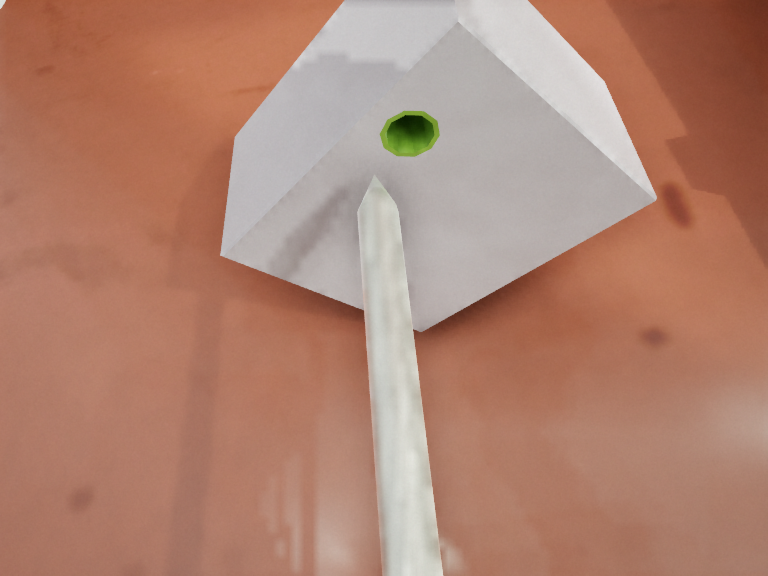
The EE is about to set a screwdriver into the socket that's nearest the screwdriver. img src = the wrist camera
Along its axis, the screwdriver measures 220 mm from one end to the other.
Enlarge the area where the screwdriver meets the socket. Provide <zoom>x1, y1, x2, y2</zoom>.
<zoom>210, 50, 530, 370</zoom>
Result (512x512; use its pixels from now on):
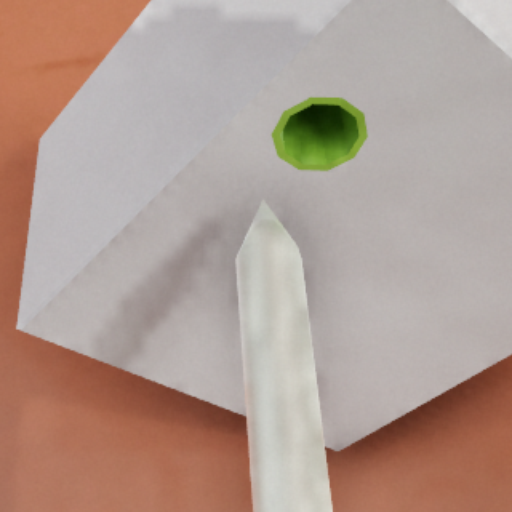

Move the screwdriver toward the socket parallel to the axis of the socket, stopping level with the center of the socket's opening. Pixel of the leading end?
(260, 160)

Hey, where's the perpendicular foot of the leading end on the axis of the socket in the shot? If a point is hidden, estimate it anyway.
(325, 174)

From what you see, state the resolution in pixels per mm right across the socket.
13.1

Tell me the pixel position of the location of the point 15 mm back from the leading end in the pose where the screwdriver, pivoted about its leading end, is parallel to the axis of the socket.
(275, 362)

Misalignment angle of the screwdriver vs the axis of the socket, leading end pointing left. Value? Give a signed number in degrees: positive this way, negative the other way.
1

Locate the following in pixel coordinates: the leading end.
(263, 198)

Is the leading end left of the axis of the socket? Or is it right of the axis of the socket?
Left

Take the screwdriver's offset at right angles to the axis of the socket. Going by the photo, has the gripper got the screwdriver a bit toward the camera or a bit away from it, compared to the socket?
A bit away from the camera, 1.8 mm.

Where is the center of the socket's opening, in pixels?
(319, 135)

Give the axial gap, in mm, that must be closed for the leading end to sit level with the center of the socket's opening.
4.2 mm

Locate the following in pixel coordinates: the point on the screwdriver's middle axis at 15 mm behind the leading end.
(278, 362)

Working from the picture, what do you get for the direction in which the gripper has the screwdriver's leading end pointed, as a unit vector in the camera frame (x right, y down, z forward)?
[-0.08, -0.84, 0.54]
